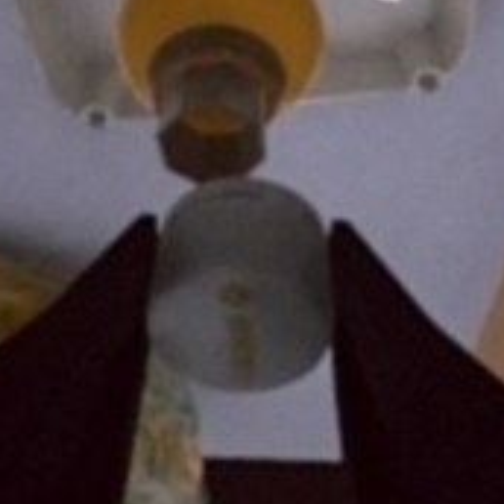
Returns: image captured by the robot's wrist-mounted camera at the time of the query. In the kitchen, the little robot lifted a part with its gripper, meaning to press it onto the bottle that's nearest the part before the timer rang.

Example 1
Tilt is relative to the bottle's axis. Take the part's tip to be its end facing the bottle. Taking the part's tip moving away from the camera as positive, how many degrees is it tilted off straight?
5°
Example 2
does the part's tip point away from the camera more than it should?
yes
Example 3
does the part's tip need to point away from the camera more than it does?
no
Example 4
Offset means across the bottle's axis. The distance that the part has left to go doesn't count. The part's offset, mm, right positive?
7 mm
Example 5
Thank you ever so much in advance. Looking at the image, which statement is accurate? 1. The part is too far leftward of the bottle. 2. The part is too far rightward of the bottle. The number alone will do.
2
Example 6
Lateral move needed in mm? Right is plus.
-7 mm
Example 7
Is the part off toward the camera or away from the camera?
toward the camera
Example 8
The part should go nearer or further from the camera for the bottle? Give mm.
Further, 4 mm.
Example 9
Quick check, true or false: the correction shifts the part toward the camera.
False
